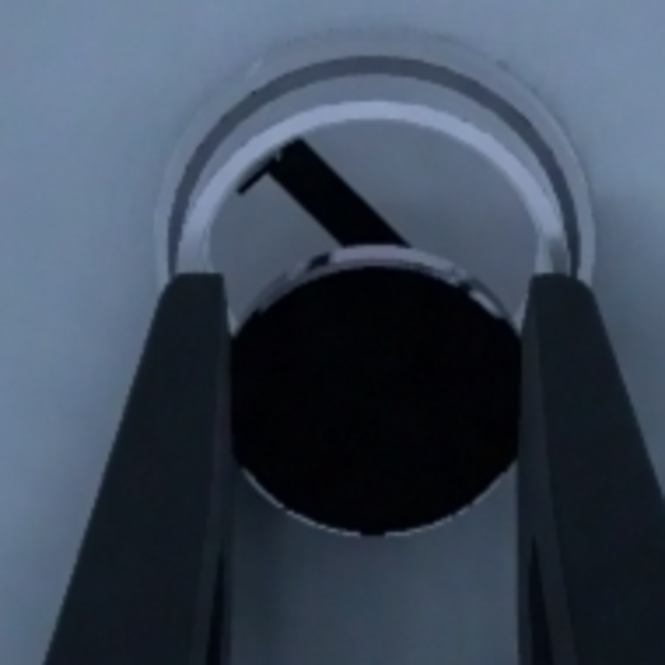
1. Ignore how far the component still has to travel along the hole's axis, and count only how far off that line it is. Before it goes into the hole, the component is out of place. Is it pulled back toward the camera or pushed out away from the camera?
Pushed out

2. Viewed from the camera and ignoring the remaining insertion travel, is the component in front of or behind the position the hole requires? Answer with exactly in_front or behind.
behind

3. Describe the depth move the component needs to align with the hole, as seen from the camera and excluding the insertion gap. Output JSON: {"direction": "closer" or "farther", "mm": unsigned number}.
{"direction": "closer", "mm": 5.8}
